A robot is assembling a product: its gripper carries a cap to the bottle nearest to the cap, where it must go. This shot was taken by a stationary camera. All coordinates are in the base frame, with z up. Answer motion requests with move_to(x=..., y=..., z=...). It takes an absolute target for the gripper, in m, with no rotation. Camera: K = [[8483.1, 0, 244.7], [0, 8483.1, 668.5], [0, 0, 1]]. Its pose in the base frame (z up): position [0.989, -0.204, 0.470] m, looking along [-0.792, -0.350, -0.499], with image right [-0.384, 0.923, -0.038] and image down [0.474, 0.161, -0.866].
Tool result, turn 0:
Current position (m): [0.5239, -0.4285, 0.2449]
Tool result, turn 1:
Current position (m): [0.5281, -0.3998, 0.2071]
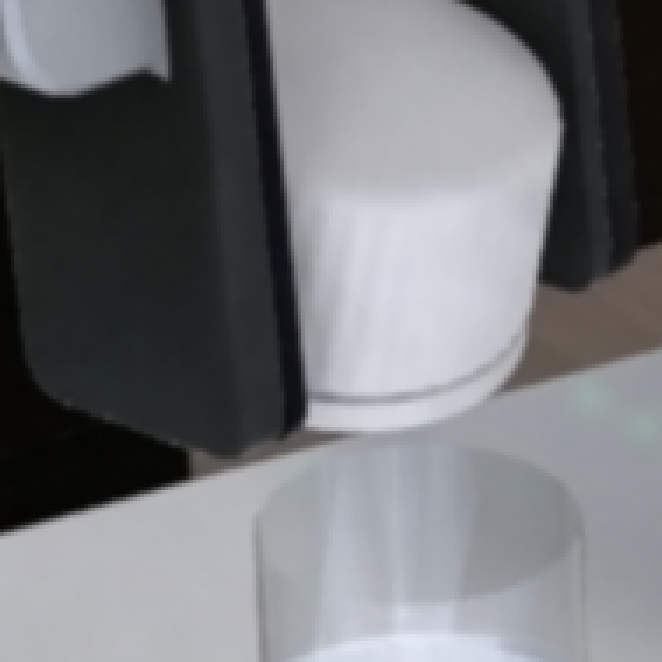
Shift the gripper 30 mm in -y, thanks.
move_to(x=0.5281, y=-0.4298, z=0.2071)
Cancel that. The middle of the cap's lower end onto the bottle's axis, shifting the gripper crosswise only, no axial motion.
move_to(x=0.5289, y=-0.3931, z=0.2071)
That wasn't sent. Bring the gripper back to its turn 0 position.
move_to(x=0.5239, y=-0.4285, z=0.2449)
